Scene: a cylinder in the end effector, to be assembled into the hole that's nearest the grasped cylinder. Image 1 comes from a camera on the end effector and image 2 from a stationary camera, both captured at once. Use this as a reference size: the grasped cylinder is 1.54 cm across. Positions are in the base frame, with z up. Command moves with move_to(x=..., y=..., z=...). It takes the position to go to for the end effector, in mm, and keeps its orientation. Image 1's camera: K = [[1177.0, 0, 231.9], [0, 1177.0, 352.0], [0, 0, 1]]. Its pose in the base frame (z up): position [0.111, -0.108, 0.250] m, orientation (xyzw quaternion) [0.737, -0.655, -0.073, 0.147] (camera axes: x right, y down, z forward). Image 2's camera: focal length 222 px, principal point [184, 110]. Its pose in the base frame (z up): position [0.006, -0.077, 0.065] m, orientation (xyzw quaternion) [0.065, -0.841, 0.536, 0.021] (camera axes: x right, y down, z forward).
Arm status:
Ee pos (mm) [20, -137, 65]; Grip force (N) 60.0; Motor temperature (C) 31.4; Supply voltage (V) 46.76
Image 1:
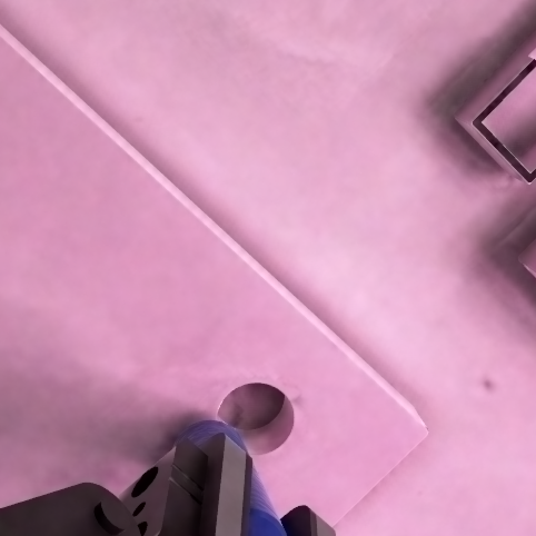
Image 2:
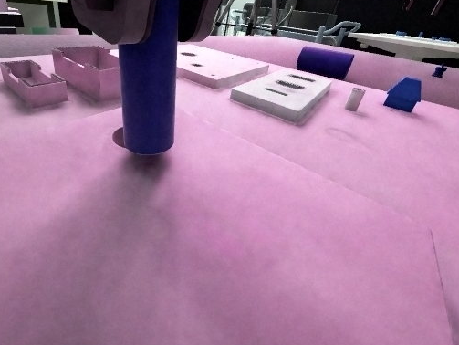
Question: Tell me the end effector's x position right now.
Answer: 20
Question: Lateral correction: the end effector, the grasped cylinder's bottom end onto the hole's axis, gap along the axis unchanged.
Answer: move_to(x=27, y=-146, z=65)
